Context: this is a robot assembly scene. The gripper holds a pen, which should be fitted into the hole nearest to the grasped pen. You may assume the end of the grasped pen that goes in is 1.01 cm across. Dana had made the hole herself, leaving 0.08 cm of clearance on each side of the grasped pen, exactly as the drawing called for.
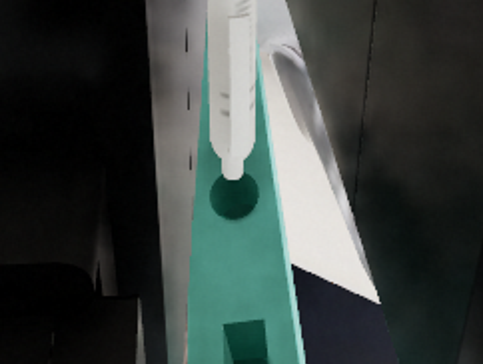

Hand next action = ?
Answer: Tilt the pen's back end 9.5° to the left and 2.7° further from the camera, pivoting on its leading end. Move the pen 0.8 mm to the left and 1.7 mm nearer to the camera. Then guide it straight in.
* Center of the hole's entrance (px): x=234, y=194
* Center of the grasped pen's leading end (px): x=232, y=172
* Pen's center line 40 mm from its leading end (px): x=231, y=35
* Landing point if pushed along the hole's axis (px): x=235, y=186
